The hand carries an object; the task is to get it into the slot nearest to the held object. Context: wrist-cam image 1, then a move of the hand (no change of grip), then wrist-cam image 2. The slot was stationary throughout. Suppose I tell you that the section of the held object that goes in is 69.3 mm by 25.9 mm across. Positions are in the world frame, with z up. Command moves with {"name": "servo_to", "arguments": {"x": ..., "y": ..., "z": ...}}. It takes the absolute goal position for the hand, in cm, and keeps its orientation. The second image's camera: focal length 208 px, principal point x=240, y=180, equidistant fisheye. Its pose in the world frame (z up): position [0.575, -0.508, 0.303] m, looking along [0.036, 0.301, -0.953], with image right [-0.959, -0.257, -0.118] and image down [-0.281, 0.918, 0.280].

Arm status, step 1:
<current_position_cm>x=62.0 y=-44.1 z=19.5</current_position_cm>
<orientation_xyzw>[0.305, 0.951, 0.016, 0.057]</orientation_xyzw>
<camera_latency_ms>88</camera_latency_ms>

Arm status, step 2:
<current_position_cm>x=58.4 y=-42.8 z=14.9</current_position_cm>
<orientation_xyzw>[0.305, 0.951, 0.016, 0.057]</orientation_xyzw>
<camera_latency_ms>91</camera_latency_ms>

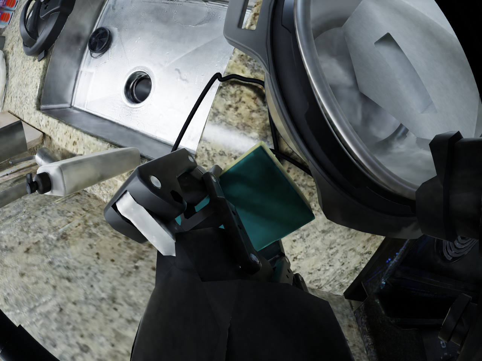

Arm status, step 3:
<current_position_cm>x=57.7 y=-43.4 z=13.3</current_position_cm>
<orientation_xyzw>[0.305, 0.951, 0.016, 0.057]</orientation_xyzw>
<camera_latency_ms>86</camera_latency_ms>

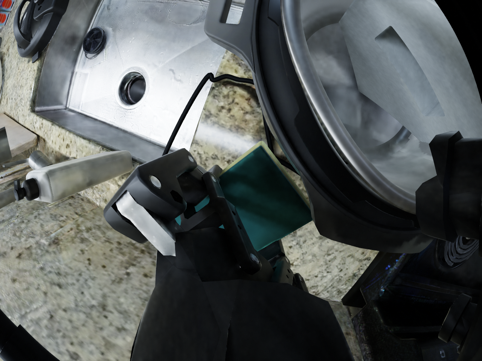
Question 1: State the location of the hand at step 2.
x=58.4 y=-42.8 z=14.9

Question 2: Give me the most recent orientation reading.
[0.305, 0.951, 0.016, 0.057]
